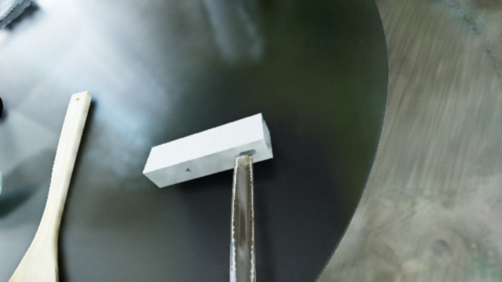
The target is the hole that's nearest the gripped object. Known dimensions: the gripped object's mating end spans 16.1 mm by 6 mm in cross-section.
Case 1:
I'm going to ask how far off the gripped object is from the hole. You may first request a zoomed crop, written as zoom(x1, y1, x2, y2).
zoom(210, 110, 310, 210)
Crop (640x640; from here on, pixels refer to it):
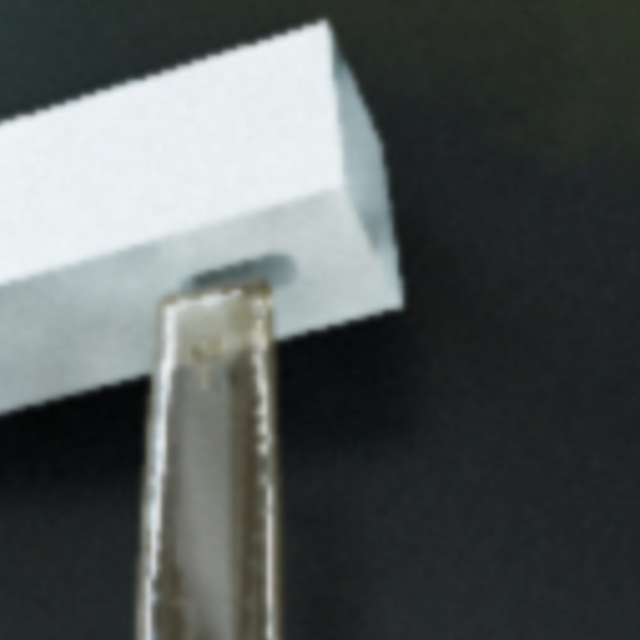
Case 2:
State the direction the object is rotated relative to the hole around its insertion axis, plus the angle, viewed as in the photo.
clockwise, 8°
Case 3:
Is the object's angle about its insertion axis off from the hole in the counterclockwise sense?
No.
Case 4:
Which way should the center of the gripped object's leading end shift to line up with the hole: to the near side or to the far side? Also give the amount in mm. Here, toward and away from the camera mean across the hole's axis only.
2 mm to the far side
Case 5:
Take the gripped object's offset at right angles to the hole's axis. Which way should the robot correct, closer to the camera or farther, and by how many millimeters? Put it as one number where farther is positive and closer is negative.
+2 mm
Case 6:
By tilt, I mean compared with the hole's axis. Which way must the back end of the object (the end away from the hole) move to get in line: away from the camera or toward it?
Away from the camera
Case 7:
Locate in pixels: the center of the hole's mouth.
(239, 280)
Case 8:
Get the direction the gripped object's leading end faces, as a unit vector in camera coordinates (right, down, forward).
[-0.02, -0.62, 0.78]
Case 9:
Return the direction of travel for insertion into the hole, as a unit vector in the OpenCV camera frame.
[-0.03, -0.70, 0.71]
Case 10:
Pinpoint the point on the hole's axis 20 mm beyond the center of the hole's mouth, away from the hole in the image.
(243, 393)
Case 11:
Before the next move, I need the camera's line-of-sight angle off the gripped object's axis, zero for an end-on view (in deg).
42
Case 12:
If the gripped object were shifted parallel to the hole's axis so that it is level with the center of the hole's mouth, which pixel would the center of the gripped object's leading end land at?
(214, 269)
